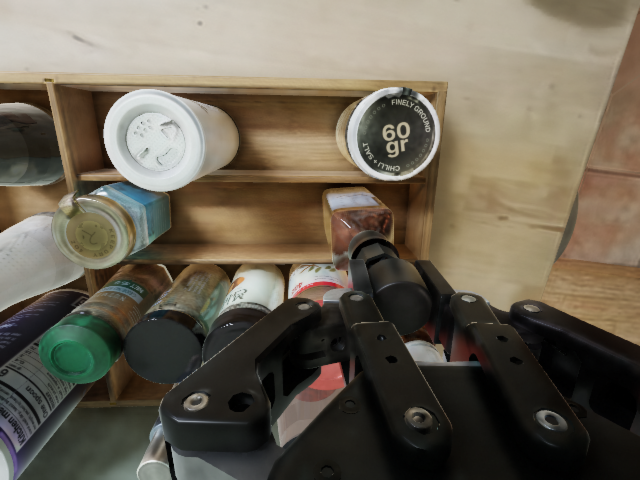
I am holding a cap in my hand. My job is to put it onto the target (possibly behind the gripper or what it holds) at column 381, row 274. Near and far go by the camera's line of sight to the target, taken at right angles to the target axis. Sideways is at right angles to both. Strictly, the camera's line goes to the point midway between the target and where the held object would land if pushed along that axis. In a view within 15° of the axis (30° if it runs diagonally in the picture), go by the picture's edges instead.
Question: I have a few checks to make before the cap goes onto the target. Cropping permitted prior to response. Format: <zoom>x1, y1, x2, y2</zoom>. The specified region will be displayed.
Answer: <zoom>330, 230, 440, 340</zoom>
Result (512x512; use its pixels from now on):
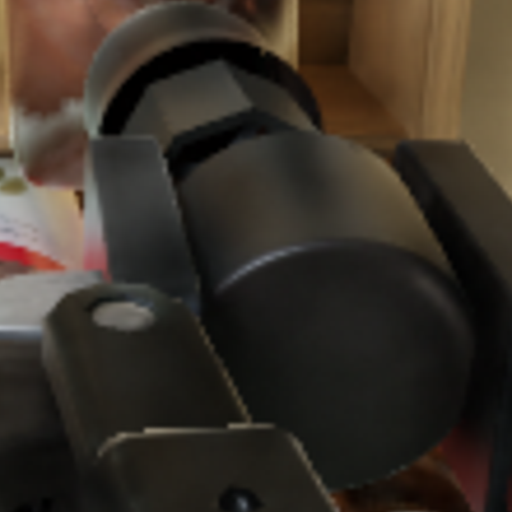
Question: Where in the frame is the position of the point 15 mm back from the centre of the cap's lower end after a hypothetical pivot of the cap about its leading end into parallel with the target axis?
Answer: (327, 319)
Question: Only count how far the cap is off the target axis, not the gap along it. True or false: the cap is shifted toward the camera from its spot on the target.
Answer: False
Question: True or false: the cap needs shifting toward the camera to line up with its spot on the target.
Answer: True
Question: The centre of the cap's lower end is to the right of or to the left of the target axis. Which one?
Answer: Right
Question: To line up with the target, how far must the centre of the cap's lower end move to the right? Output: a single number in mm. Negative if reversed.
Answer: -1.8
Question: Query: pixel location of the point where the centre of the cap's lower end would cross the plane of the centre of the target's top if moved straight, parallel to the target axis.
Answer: (264, 213)
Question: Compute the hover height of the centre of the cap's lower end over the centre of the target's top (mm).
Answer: 8.7
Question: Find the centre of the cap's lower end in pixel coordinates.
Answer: (285, 248)
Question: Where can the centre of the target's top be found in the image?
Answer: (240, 207)
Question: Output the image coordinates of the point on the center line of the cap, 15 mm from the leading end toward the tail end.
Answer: (316, 339)
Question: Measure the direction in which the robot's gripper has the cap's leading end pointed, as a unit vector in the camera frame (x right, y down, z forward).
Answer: [0.00, -0.43, 0.90]
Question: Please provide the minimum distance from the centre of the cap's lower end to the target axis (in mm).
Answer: 2.6
